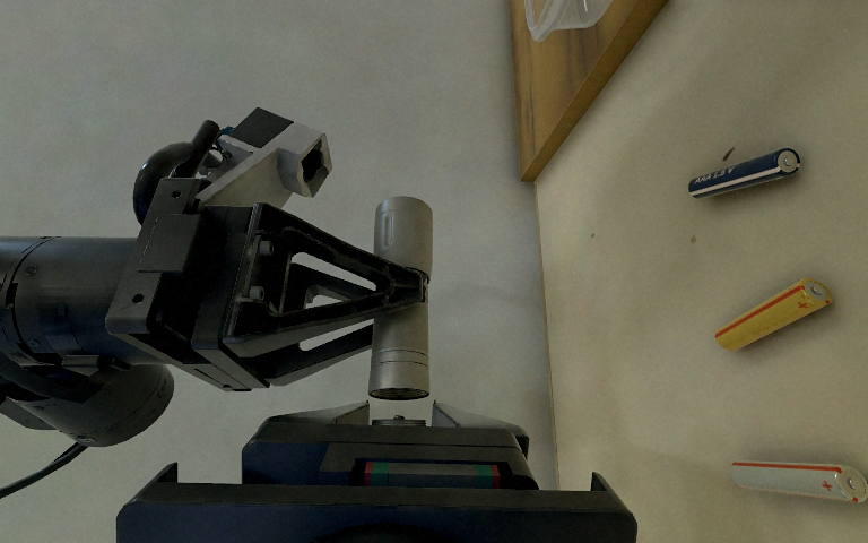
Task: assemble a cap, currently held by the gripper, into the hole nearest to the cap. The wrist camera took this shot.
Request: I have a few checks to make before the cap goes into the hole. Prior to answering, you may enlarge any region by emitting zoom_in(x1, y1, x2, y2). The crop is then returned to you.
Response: zoom_in(350, 330, 470, 450)
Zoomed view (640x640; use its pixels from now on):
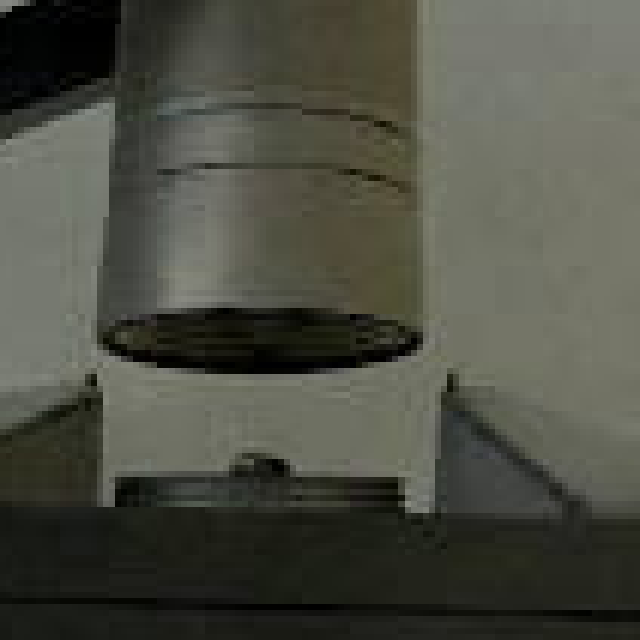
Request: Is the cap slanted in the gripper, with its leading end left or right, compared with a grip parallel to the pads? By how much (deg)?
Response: Can't tell exactly from this view: somewhere between 9.0° left and 20.0° right. A closer look or another angle would help.
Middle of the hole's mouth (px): [261, 343]
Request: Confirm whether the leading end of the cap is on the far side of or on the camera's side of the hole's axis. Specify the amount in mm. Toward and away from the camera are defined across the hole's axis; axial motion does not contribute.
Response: Hard to tell from this view: somewhere between 3.0 mm to the far side and 13.0 mm to the far side. I'd look again from closer, or from another side.
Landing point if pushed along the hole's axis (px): [264, 361]
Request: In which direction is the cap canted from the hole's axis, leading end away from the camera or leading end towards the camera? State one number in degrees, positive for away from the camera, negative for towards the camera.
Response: -7.1
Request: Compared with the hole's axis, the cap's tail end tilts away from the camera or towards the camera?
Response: Away
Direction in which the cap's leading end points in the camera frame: [0.00, -0.93, 0.38]
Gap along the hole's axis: 7.2 mm
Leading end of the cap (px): [261, 452]
